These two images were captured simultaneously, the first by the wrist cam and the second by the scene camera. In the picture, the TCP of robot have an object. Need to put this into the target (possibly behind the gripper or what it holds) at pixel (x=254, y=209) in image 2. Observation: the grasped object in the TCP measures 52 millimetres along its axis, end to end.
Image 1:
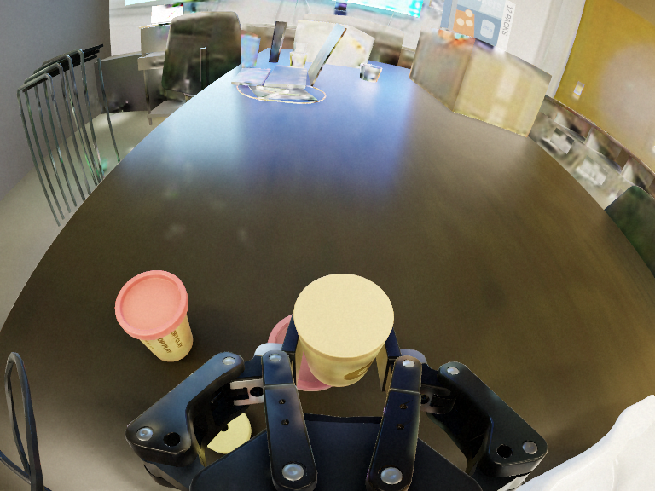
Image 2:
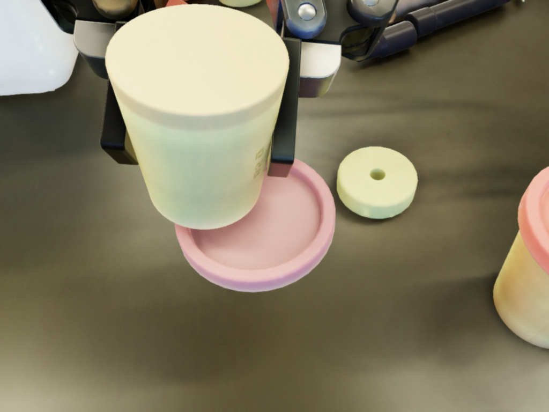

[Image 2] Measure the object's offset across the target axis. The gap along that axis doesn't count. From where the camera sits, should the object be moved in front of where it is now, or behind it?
in front

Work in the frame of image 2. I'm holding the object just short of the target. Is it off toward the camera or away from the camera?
It's off away from the camera.

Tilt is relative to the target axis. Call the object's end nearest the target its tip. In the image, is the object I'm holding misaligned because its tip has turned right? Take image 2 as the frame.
No

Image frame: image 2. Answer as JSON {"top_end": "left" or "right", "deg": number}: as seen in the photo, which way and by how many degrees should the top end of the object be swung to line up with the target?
{"top_end": "left", "deg": 7.6}
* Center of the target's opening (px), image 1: (311, 347)
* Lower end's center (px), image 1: (338, 358)
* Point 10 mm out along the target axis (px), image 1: (312, 339)
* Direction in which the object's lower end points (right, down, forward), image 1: [-0.02, 0.72, 0.70]
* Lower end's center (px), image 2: (205, 184)
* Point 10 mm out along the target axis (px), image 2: (252, 190)
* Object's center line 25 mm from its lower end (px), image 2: (203, 131)
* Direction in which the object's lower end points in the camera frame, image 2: [-0.08, 0.60, 0.79]
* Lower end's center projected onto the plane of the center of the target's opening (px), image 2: (207, 192)
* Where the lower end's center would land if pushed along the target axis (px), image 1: (337, 360)

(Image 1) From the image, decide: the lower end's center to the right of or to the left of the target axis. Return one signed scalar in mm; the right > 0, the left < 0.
18

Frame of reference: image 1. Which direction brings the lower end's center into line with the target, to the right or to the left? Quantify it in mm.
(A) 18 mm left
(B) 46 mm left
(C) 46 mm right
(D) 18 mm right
A

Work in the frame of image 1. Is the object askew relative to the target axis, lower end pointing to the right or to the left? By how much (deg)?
Right, 7.3 degrees

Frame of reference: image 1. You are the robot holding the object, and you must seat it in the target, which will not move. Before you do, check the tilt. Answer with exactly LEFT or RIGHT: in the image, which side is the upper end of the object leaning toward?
LEFT
